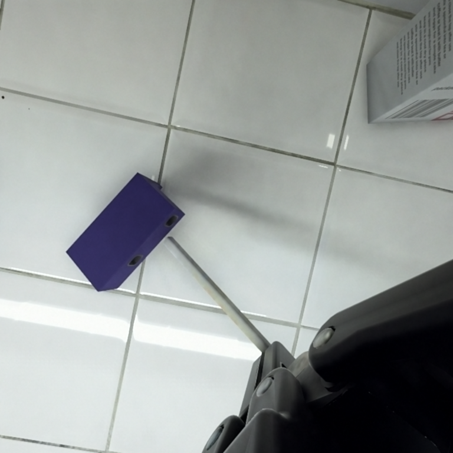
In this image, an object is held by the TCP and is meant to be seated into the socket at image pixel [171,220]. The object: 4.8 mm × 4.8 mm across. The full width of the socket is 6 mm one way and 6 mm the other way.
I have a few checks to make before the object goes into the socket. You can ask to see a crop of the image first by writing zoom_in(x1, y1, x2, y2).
zoom_in(120, 210, 220, 310)
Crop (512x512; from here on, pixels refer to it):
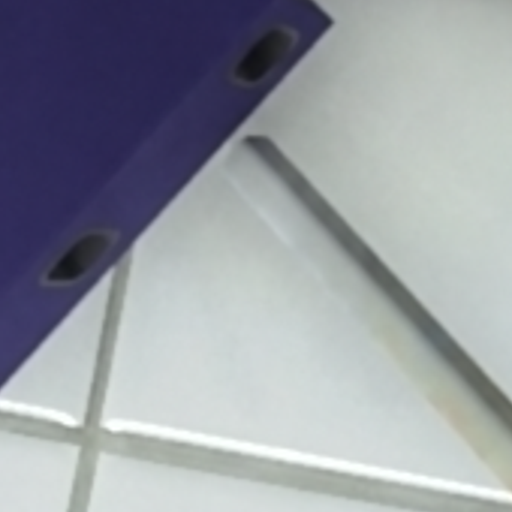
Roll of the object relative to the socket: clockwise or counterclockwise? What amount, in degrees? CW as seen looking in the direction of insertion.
Unclear from this view: somewhere between 6° counterclockwise and 35° counterclockwise. A closer look or another angle would help.
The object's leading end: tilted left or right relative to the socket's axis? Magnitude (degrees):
1° right
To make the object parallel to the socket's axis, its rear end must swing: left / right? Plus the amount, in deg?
1° right
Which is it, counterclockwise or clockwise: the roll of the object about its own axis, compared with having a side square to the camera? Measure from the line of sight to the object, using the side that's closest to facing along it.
Counterclockwise
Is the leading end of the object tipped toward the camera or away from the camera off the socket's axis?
Away
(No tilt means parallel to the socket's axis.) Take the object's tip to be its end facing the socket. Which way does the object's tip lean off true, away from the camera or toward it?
Away
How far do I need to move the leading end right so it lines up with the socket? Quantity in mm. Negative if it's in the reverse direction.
7.8
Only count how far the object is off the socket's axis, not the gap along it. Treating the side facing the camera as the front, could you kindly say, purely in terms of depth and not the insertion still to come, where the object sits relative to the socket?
Behind it
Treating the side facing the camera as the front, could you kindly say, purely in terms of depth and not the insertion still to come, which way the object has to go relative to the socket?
Toward the front
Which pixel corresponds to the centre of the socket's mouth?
(264, 56)
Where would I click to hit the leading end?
(245, 154)
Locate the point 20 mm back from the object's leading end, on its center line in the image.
(374, 296)
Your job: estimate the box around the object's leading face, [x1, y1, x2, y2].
[215, 135, 273, 173]
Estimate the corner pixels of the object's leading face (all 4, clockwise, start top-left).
(242, 135), (273, 135), (247, 172), (215, 173)
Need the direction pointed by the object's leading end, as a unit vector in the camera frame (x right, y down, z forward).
[-0.69, -0.64, 0.35]
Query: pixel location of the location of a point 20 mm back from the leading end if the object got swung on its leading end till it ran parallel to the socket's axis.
(383, 296)
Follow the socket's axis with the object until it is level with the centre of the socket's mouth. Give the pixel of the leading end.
(227, 136)
